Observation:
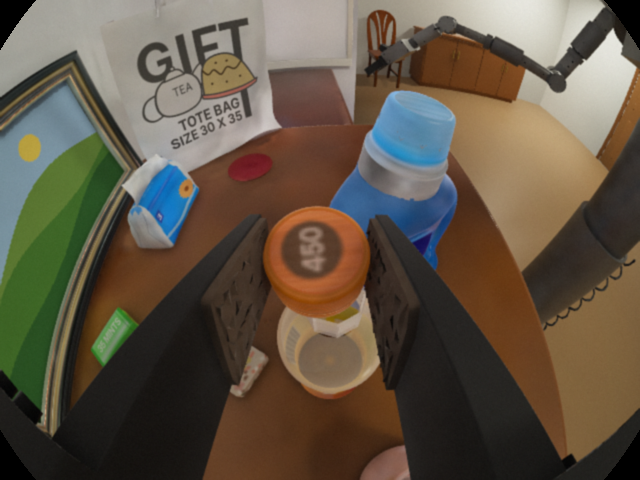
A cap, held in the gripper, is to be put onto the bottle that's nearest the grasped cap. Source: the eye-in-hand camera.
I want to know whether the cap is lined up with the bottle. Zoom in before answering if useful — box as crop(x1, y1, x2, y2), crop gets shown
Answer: crop(250, 180, 410, 340)
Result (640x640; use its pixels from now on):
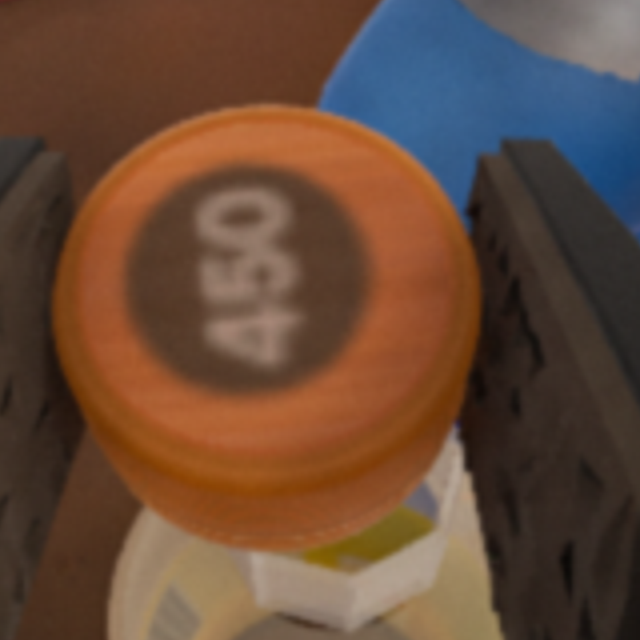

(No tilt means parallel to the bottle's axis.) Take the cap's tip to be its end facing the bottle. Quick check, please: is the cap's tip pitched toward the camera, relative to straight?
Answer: No

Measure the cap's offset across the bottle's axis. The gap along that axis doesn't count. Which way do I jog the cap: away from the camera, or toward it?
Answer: toward

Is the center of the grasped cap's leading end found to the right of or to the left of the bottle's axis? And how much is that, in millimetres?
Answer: 5.9 mm left

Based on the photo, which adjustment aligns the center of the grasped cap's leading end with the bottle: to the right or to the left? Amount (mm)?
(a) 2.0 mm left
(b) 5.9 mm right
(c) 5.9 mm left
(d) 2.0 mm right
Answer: b
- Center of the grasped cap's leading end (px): (273, 371)
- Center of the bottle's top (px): (338, 462)
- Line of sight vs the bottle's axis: 25°
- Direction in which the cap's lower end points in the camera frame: [0.03, 0.48, 0.88]
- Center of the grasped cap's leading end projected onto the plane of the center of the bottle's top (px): (278, 452)
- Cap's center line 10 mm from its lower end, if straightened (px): (269, 307)
